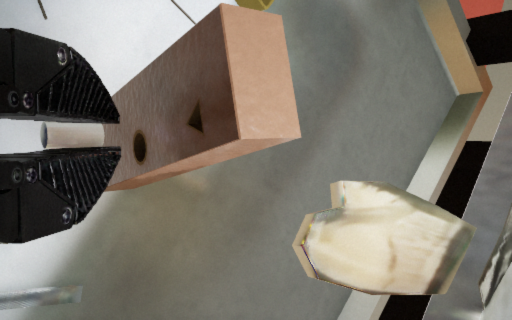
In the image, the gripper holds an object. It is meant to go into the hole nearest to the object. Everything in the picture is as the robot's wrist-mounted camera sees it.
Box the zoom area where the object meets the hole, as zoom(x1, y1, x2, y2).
zoom(10, 70, 170, 230)
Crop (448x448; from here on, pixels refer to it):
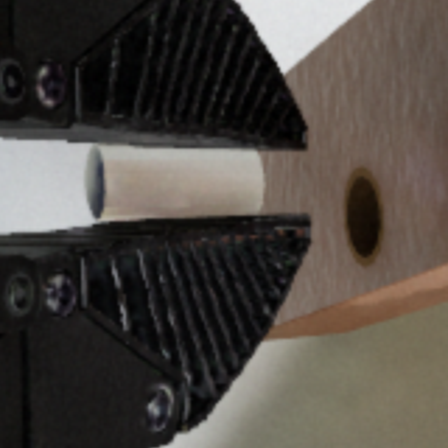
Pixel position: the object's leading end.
(254, 182)
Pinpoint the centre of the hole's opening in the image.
(363, 216)
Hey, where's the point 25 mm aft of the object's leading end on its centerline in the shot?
(93, 182)
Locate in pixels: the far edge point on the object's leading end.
(242, 182)
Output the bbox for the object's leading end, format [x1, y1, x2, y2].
[242, 146, 266, 217]
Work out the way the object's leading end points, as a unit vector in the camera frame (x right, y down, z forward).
[0.77, -0.04, 0.64]
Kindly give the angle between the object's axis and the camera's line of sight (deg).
71°
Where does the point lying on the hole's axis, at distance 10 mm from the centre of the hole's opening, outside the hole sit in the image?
(307, 219)
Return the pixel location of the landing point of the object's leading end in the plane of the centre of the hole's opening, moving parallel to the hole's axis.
(357, 180)
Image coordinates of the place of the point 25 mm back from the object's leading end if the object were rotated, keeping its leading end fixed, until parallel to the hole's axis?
(92, 184)
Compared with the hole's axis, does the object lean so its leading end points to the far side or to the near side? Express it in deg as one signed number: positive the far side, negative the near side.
1
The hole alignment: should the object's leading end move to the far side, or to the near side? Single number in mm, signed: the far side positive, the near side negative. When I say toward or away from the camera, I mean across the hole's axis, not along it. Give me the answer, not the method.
-1.8
